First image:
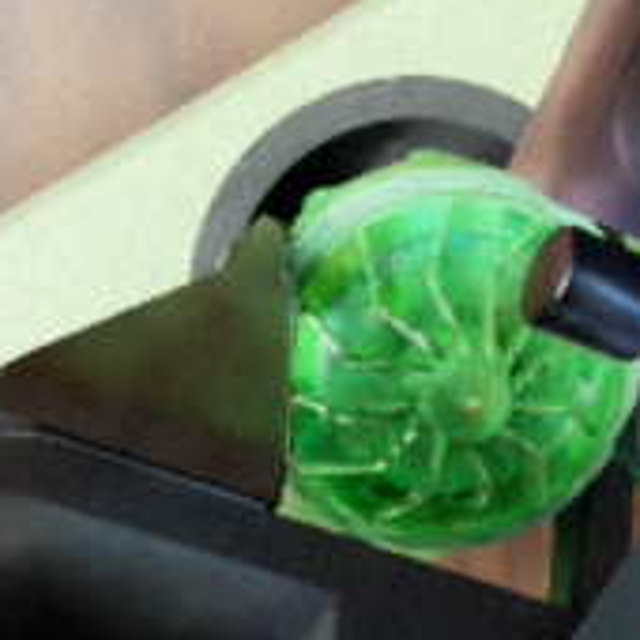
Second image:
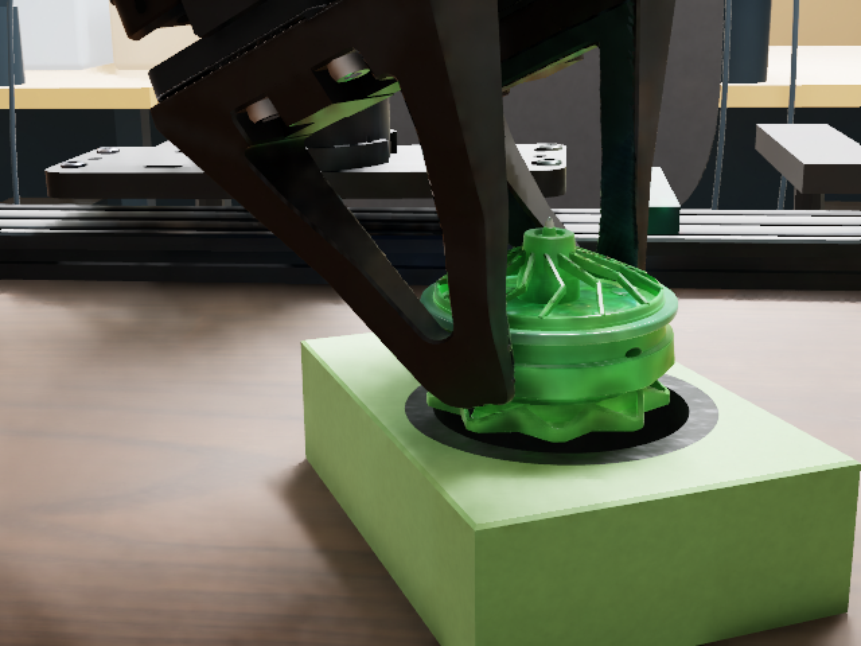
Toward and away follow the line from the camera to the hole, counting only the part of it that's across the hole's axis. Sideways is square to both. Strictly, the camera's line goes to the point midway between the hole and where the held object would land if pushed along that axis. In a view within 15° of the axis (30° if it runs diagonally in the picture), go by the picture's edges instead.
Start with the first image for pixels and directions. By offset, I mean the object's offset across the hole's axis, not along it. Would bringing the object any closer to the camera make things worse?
No
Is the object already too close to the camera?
No
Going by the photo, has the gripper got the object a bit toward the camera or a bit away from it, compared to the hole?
A bit away from the camera, 3 mm.
